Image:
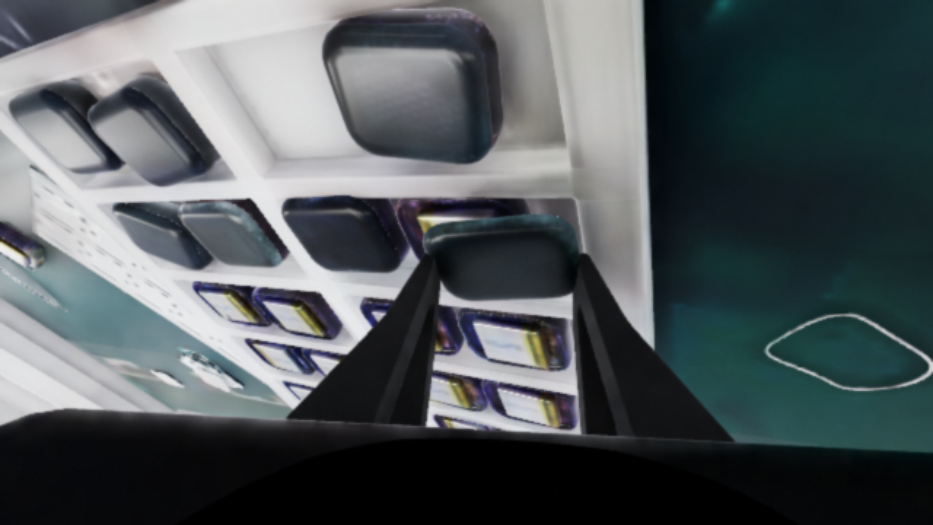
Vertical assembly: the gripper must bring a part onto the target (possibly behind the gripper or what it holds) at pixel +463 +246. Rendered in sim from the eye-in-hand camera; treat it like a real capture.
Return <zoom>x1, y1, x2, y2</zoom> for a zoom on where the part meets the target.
<zoom>380, 100, 700, 420</zoom>
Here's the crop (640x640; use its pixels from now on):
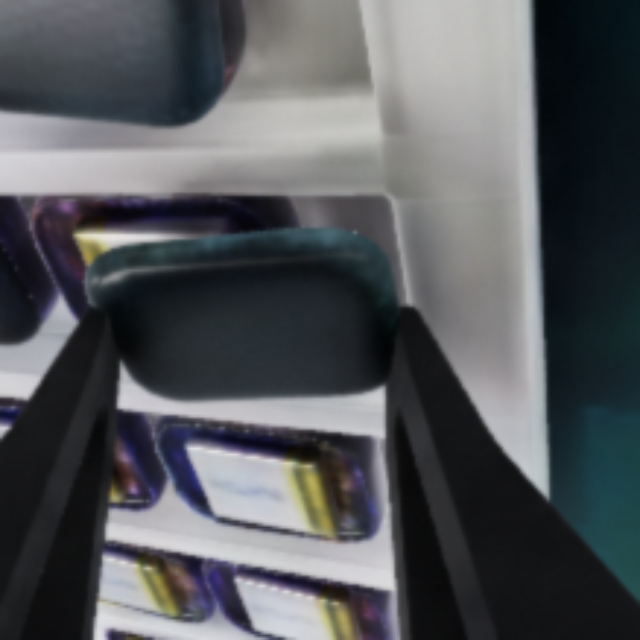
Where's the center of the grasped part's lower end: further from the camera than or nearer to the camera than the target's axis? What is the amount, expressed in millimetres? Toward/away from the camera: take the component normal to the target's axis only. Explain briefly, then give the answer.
Leading end at [246, 320], target at [167, 292]
Gap along the axis ≈ 8.6 mm
Pushed straight on, it lands at [262, 282]
Its miss has a component of 48.7 px nearer to the camera
Scale that way ≈ 3.99 px/mm
Offset = 48.7 / 3.99 = 12.2 mm
Answer: 12.2 mm nearer
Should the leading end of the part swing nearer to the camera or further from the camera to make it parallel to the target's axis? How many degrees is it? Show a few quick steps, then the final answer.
Leading end at [246, 320]
10 mm back along its center line: [241, 373]
If it were straight, that would be at [227, 367]
The difference has a component of 0.2 px further from the camera
At about 4.1 px/mm, that's 0.2 / 4.1 = 0.0 mm
Its rear end leans asin(0.0 / 10) = 0° that way
Answer: 0°
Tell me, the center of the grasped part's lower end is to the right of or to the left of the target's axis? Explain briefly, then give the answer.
Leading end at [246, 320], target at [167, 292]
Gap along the axis ≈ 8.6 mm
Pushed straight on, it lands at [262, 282]
Its miss has a component of 82.3 px to the right
Scale that way ≈ 6.03 px/mm
Offset = 82.3 / 6.03 = 13.6 mm
Answer: right
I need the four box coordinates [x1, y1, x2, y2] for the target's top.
[66, 232, 264, 350]
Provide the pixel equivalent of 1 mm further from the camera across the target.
3.8
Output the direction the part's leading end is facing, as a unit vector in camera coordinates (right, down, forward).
[0.13, -0.79, 0.60]
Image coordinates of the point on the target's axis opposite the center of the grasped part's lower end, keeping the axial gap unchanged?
[149, 327]
